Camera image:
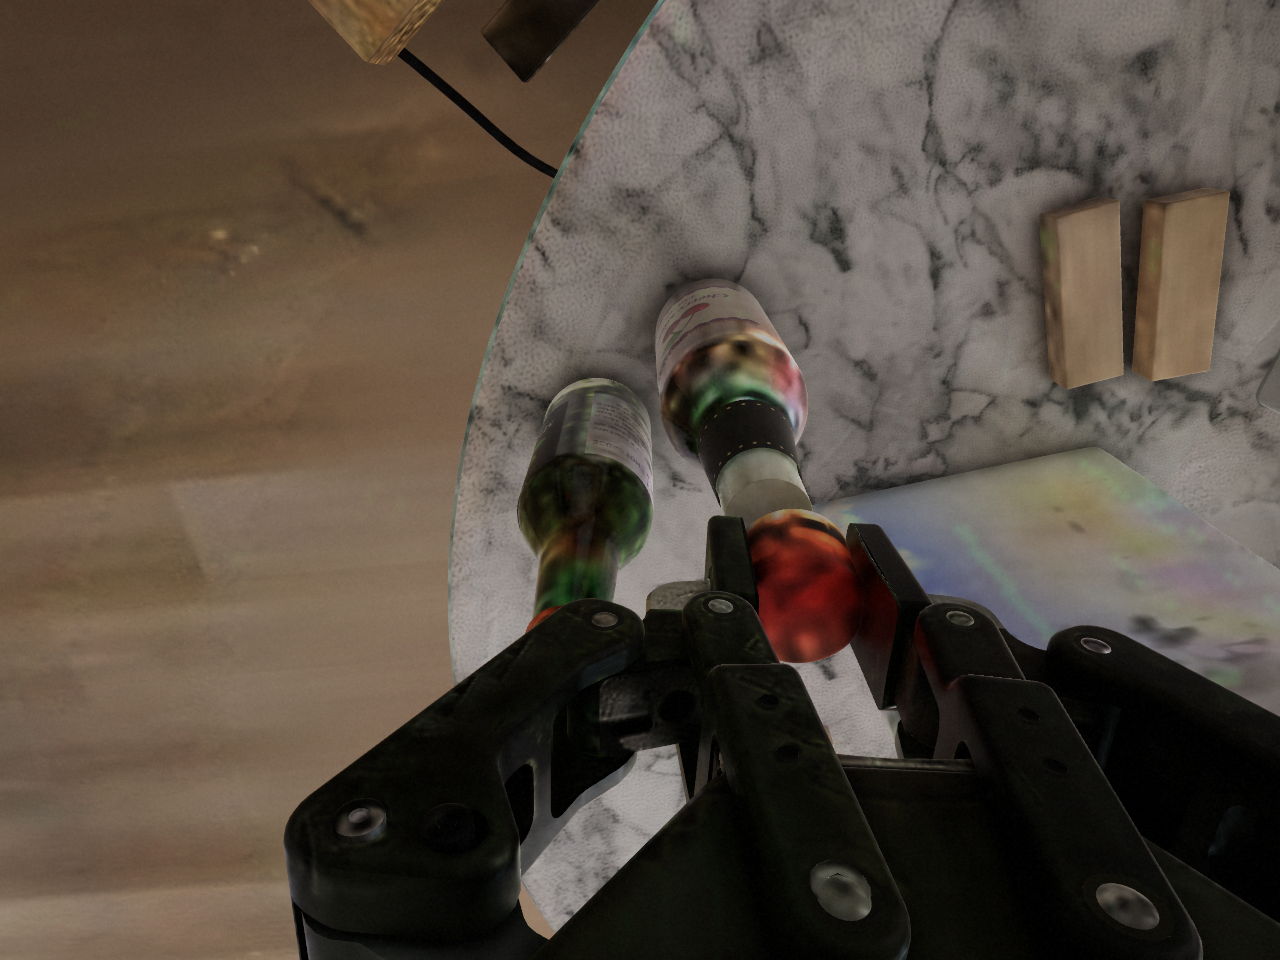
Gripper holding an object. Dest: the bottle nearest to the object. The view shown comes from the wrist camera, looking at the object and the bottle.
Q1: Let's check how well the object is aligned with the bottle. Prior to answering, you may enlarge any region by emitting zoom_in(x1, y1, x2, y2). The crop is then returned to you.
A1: zoom_in(680, 450, 900, 670)
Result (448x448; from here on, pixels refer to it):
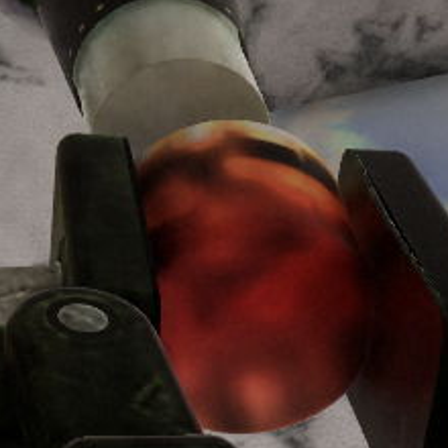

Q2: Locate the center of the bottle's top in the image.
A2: (180,139)

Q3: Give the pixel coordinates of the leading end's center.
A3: (223,223)

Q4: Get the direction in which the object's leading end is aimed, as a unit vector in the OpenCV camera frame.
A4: [0.04, -0.41, 0.91]

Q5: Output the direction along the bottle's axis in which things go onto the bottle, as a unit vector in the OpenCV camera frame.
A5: [0.00, -0.43, 0.90]

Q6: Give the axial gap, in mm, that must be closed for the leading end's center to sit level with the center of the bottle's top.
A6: 20.0 mm

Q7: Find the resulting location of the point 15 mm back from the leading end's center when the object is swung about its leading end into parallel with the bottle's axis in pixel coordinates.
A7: (250,303)

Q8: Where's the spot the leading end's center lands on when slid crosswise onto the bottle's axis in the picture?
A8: (208,229)

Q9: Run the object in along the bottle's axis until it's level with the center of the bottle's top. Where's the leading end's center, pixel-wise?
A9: (194,134)
